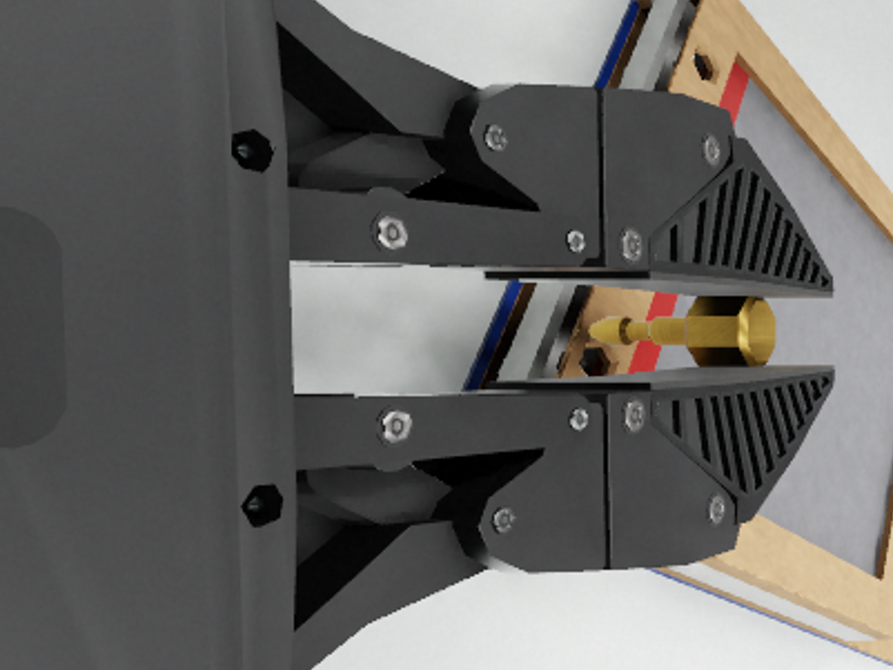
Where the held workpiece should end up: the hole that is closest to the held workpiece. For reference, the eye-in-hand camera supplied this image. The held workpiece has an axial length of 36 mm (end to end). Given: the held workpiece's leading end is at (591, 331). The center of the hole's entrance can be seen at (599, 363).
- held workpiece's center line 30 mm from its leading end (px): (731, 331)
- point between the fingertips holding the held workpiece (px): (768, 331)
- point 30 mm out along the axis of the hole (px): (720, 349)
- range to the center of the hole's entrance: 23.5 cm
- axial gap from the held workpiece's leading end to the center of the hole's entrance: 1.1 mm
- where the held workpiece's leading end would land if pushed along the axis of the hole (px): (587, 331)
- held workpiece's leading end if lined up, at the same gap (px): (603, 362)
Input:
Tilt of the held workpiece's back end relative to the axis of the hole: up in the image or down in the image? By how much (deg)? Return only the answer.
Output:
down, 7°
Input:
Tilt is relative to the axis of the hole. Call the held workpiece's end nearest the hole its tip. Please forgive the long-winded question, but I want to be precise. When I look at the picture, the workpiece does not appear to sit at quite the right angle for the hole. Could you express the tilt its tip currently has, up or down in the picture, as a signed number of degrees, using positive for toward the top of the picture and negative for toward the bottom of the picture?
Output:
+7°
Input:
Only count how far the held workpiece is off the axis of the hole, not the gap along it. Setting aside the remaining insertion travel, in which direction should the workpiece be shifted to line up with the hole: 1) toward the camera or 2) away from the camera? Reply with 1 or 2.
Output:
2
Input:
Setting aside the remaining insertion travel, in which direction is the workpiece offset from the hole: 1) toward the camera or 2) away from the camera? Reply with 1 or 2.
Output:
1
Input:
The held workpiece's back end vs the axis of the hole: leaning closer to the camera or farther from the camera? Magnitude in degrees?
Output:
farther, 10°
